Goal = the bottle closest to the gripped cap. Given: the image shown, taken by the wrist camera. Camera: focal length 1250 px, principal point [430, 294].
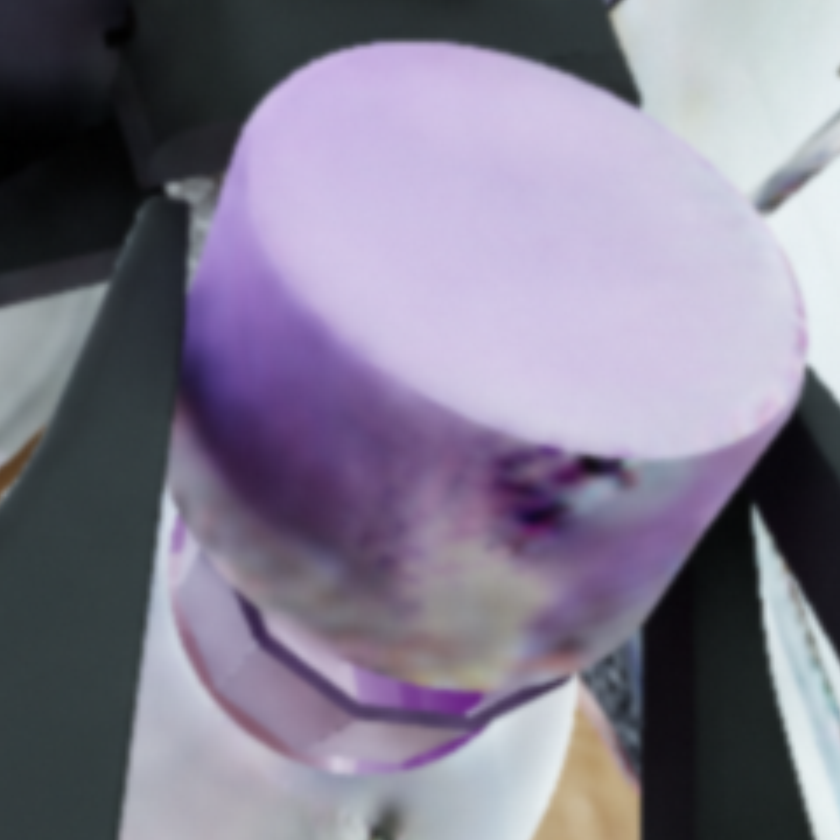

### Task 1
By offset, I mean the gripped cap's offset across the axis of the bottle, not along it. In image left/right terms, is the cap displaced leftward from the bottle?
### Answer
Yes
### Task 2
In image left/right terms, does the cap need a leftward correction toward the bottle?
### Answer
No
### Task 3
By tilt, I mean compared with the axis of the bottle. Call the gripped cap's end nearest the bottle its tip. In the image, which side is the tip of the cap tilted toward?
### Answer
Left
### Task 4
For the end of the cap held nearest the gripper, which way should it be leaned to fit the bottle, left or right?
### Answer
left
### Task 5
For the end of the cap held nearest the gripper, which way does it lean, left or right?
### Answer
right
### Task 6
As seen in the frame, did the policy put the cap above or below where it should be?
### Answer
Above
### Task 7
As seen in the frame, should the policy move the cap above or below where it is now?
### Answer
Below
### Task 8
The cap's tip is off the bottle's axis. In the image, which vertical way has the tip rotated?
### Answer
Down
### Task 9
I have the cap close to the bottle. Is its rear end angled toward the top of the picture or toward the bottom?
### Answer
Top
